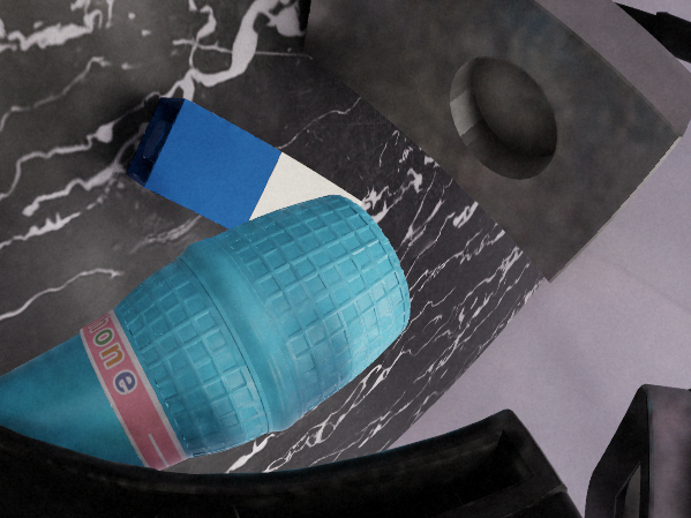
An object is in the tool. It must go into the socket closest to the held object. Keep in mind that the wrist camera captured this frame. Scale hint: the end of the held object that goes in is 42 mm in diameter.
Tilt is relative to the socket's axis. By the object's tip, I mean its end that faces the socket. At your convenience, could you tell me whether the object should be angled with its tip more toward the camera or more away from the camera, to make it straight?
Away
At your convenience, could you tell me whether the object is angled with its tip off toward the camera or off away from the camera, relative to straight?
Toward
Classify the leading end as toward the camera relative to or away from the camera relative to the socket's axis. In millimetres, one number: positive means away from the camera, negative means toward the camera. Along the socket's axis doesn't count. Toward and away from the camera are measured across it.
-14.1
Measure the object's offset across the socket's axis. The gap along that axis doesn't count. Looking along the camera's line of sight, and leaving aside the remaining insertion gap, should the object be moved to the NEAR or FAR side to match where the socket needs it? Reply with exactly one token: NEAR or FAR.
FAR
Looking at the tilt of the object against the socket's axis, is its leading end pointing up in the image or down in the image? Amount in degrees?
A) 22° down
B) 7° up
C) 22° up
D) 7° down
D
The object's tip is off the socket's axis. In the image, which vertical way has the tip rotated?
Down
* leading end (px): (370, 260)
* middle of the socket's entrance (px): (501, 119)
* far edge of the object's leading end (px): (350, 277)
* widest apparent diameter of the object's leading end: 149 px
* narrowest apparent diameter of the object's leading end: 57 px
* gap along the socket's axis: 93.1 mm
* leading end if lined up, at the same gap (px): (333, 262)
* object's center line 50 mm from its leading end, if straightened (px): (208, 385)
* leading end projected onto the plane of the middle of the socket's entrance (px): (535, 110)
